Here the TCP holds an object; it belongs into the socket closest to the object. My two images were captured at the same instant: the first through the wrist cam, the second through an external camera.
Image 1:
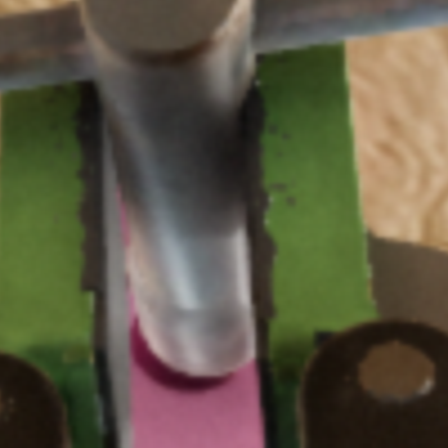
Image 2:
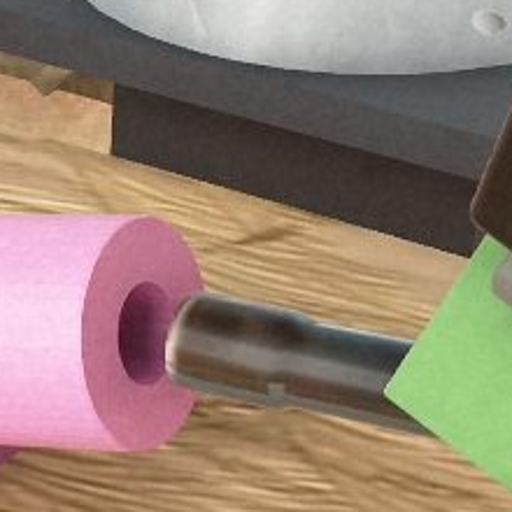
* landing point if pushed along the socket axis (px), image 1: (206, 318)
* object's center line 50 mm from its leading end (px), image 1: (182, 126)
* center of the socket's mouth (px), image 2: (146, 333)
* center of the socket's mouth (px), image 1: (191, 318)
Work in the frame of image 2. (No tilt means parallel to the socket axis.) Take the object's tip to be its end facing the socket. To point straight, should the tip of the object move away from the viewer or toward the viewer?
away
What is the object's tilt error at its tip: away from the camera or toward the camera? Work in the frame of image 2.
The tip is off by 5° toward the camera.
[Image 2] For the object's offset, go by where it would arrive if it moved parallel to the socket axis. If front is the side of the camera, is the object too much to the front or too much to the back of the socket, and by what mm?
Too much to the front, 2 mm.
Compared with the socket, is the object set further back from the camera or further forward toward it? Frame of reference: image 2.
Further forward
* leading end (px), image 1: (206, 309)
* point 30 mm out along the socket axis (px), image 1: (186, 281)
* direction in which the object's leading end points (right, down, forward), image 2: [-0.88, -0.19, 0.43]
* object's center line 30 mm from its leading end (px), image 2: (373, 378)
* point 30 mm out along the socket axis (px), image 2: (323, 339)
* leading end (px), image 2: (188, 338)
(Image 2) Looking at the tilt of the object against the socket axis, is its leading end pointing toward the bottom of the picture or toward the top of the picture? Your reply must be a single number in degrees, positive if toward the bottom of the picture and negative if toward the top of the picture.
-9
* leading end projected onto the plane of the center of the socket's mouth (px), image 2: (140, 337)
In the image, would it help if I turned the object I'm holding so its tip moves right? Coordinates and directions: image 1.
No
